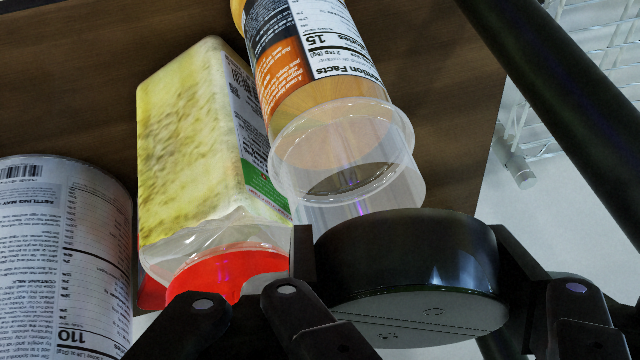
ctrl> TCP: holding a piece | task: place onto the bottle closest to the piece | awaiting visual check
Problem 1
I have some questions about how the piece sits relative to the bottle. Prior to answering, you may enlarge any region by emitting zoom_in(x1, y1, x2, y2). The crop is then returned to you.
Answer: zoom_in(210, 0, 570, 360)
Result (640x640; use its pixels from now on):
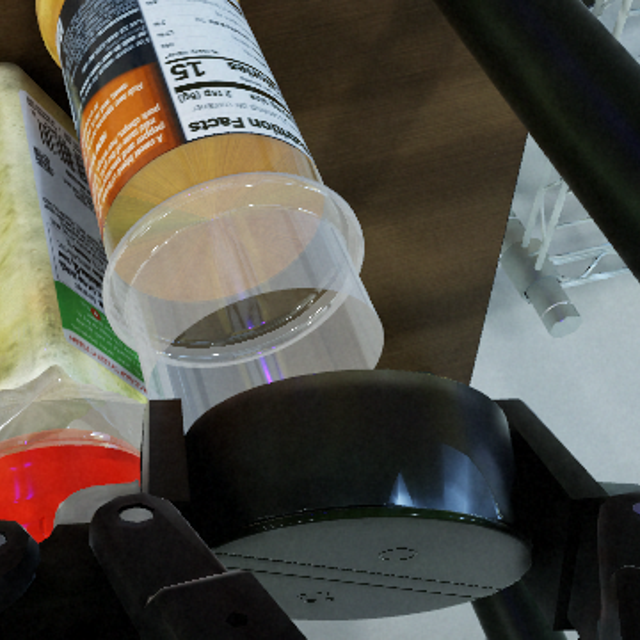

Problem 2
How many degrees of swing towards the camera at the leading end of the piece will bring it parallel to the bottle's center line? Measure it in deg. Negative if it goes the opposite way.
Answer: -4

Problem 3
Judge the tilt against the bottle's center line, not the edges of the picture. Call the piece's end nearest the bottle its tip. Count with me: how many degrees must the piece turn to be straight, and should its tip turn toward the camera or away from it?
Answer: 4 degrees, away from the camera.

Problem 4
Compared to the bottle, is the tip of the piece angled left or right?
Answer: Right.

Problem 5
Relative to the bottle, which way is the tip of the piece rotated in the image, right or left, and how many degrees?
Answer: Right, 14 degrees

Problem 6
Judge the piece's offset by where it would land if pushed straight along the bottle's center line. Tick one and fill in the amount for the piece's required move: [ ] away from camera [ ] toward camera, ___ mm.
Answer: Away from camera, 2 mm

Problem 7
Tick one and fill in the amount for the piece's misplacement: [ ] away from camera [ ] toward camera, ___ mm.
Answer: Toward camera, 2 mm

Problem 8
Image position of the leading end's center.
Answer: (341, 446)

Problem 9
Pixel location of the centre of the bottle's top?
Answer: (239, 290)

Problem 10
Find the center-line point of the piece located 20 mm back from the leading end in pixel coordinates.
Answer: (353, 561)

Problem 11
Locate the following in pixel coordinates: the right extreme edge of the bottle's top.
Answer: (362, 244)

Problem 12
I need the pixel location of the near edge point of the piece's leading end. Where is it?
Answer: (314, 371)

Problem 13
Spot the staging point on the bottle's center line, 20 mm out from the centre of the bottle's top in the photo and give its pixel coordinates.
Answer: (267, 367)

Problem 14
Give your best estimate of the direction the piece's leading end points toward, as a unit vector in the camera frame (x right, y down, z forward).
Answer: [-0.01, -0.85, 0.53]

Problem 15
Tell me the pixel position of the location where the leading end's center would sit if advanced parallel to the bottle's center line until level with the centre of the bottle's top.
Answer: (272, 270)

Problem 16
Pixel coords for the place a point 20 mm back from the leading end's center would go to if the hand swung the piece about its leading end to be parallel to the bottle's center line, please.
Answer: (383, 551)
